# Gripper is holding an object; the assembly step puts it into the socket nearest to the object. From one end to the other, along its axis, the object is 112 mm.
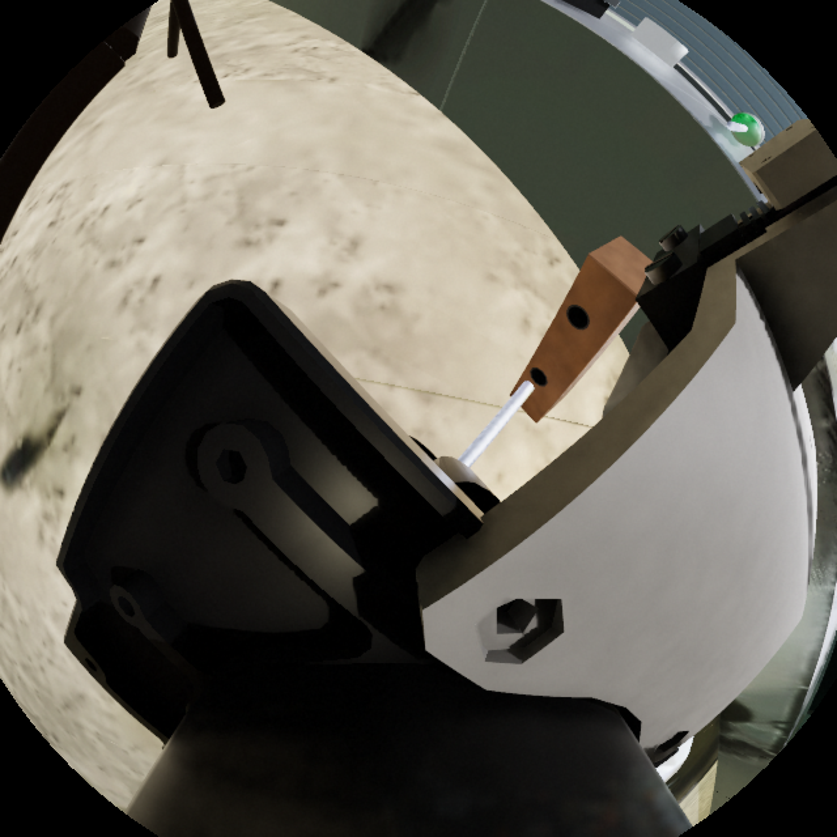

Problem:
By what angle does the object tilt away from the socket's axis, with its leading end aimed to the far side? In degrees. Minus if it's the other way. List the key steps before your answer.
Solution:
If it were straight, the object would be seen about 55° from end-on
It's seen about 51° from end-on
Its back end leans 55 - 51 = 4° to the near side, so its leading end points to the far side
Final answer: 4
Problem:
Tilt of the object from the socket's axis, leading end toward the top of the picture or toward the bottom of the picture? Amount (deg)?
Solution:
9° up
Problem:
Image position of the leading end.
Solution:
x=529, y=385
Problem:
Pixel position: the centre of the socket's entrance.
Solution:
x=538, y=377
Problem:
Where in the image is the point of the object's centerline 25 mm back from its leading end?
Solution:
x=500, y=420
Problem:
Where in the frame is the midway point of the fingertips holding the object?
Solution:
x=405, y=526
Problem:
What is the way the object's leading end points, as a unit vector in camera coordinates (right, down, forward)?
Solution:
[0.66, -0.65, 0.38]
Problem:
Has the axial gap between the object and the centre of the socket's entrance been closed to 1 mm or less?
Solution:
no
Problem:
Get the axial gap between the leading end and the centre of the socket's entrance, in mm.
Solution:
8.8
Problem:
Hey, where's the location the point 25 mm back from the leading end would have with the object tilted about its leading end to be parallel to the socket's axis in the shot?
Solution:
x=493, y=415
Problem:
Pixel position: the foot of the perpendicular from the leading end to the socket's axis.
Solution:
x=527, y=386
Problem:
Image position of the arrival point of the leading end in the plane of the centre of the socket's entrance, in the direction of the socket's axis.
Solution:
x=540, y=376
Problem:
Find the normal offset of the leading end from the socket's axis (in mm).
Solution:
1.5
